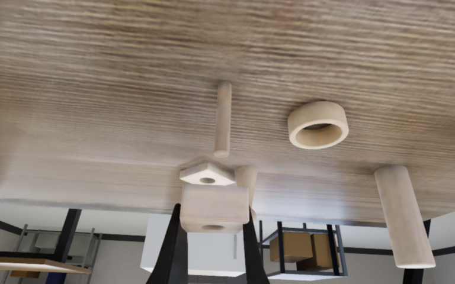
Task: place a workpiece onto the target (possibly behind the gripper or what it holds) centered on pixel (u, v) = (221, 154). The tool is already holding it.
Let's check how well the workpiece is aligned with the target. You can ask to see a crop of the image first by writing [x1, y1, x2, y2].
[140, 140, 260, 260]
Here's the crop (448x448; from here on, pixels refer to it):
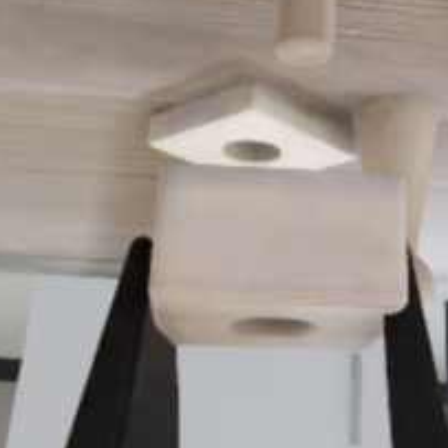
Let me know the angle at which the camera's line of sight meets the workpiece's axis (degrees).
72
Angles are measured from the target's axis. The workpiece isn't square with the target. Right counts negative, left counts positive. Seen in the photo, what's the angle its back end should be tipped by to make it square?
2°
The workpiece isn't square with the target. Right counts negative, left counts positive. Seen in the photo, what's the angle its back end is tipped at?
-2°
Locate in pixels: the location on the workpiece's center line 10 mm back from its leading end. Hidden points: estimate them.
(273, 280)
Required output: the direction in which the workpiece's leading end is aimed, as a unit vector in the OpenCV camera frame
[0.00, -0.87, 0.49]
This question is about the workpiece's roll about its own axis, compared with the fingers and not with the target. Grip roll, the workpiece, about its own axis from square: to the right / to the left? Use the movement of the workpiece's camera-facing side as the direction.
right
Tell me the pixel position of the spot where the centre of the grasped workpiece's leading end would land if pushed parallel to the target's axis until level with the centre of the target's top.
(285, 43)
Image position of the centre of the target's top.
(304, 53)
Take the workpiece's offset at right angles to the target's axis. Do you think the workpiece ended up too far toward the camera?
Yes
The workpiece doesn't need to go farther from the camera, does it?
Yes, it does.
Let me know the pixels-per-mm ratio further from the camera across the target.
3.1
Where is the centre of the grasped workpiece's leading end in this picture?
(275, 204)
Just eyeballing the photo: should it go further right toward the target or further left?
It should go further right.
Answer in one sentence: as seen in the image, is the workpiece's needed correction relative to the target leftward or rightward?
Its needed correction is rightward.
